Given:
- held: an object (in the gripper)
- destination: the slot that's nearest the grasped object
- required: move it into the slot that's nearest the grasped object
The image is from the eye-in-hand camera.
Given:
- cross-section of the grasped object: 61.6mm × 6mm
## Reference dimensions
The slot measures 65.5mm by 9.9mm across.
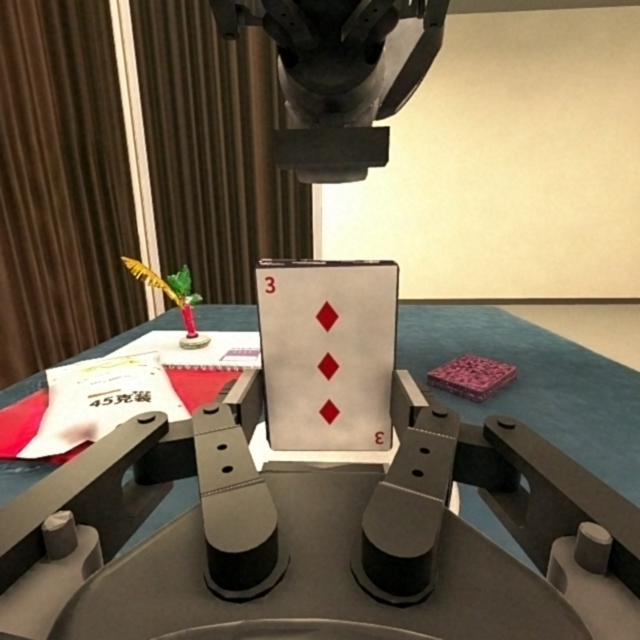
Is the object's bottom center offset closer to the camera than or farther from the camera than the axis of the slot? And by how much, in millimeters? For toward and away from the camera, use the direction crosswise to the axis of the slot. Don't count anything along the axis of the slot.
Closer, 3.6 mm
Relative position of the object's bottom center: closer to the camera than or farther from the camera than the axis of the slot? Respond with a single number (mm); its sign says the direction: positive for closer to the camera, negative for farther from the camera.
3.6
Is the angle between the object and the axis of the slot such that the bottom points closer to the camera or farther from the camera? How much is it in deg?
Farther, 3 deg
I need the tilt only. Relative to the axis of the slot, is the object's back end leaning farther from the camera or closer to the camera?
Closer
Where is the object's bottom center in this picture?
(328, 447)
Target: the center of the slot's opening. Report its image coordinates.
(329, 467)
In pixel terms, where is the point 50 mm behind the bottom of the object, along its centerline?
(327, 353)
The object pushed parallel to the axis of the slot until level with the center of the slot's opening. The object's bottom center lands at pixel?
(328, 472)
